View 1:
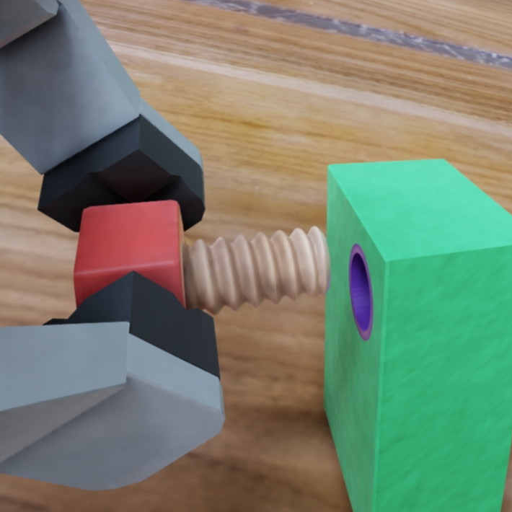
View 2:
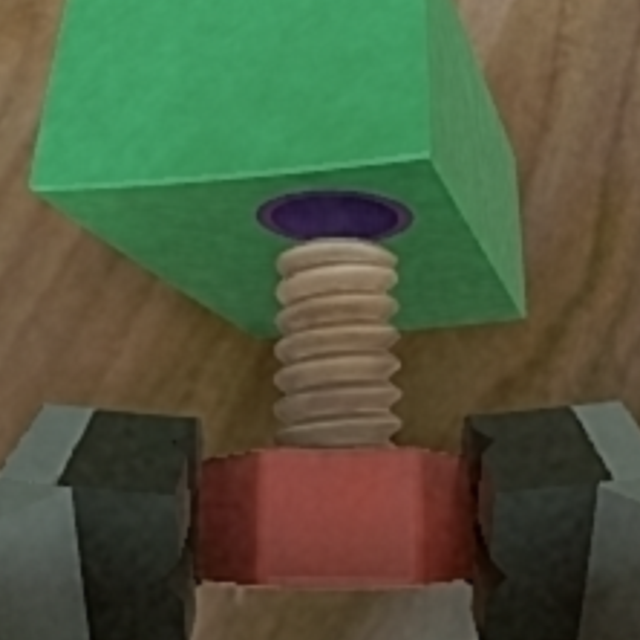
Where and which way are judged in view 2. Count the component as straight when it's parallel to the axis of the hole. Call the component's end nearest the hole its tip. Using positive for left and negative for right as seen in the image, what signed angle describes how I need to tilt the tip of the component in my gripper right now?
-2°
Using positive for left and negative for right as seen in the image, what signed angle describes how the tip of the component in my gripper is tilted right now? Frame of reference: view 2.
2°
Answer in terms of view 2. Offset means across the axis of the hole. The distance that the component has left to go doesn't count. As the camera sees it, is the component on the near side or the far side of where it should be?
the near side
